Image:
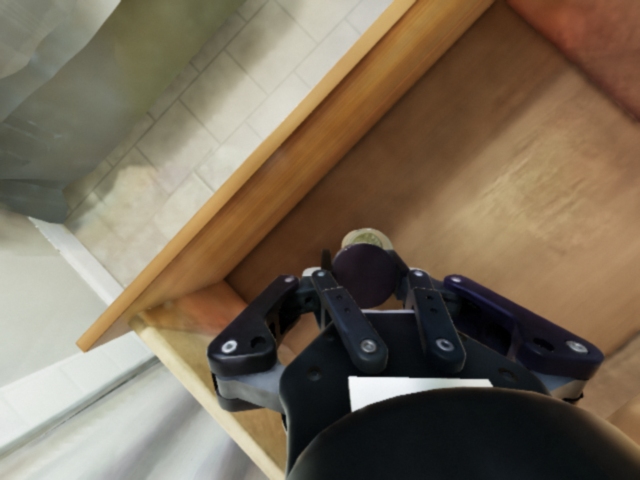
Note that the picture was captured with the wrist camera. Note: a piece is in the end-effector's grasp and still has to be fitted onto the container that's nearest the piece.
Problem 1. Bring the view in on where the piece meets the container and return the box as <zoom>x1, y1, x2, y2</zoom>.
<zoom>280, 190, 430, 340</zoom>
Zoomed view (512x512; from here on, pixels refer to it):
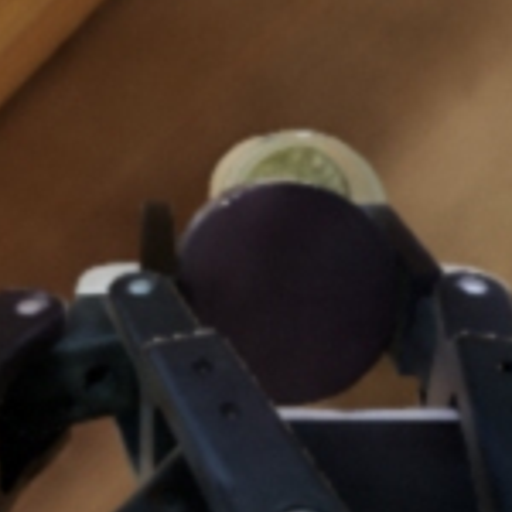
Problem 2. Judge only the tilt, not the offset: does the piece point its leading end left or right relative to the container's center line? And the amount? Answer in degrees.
Left, 4°
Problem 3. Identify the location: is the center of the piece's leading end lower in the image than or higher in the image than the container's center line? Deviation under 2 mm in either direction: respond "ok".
Lower
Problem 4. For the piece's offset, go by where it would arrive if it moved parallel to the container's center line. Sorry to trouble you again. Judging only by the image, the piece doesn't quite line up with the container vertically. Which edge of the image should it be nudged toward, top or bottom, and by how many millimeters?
Top, 12.0 mm
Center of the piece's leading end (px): (275, 283)
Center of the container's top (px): (305, 215)
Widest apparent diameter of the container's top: 164 px
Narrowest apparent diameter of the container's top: 157 px
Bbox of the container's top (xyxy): [224, 135, 388, 295]
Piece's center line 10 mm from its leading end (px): (285, 293)
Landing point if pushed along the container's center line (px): (264, 265)
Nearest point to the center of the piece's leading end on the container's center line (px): (322, 225)
